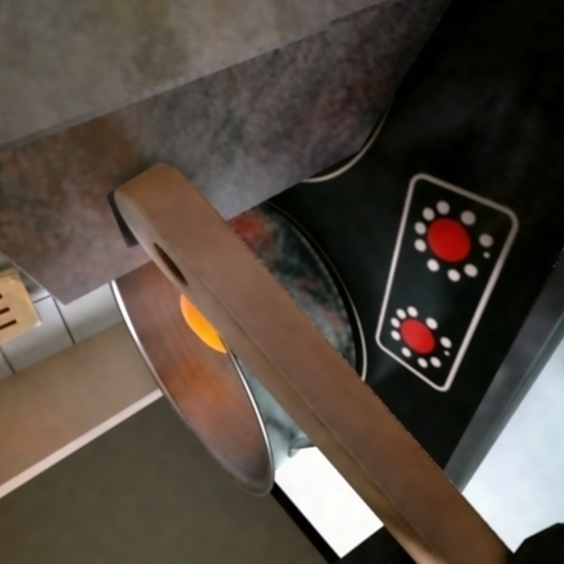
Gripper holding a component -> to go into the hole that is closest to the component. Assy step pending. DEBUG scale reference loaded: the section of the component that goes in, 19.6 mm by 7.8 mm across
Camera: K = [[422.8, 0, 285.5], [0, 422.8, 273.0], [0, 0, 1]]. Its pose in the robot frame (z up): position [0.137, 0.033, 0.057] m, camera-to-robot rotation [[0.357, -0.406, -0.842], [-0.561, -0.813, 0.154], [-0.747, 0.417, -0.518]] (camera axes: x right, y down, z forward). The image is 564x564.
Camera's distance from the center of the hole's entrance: 8.0 cm
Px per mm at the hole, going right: 5.7
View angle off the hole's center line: 65°
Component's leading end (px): (135, 185)
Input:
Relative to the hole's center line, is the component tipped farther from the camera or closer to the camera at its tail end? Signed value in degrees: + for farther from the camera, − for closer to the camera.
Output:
3
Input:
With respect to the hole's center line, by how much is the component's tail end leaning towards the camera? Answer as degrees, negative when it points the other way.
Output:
-3
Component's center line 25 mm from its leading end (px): (246, 313)
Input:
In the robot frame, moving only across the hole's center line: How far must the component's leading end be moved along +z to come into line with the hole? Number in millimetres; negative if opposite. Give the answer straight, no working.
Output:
-4.0
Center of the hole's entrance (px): (146, 211)
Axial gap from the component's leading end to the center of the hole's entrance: 1.9 mm
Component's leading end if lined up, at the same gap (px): (152, 220)
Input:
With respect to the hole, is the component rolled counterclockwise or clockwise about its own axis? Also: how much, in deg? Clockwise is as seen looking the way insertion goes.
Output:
0°
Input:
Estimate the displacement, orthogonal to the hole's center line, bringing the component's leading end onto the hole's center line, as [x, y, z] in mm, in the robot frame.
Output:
[-12.7, 0.0, -4.0]
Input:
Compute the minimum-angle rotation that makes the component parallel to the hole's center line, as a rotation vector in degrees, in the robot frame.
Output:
[-8, 0, 0]
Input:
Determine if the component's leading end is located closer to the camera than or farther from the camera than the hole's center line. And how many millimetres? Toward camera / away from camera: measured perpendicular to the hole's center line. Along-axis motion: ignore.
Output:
13.3 mm closer
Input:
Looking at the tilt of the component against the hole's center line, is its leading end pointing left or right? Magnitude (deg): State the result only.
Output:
8° left
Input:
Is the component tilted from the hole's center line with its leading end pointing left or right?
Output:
Left
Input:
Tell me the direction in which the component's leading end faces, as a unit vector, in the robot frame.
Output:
[0.00, 0.99, 0.14]
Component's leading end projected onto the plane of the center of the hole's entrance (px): (129, 175)
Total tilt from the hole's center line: 8°
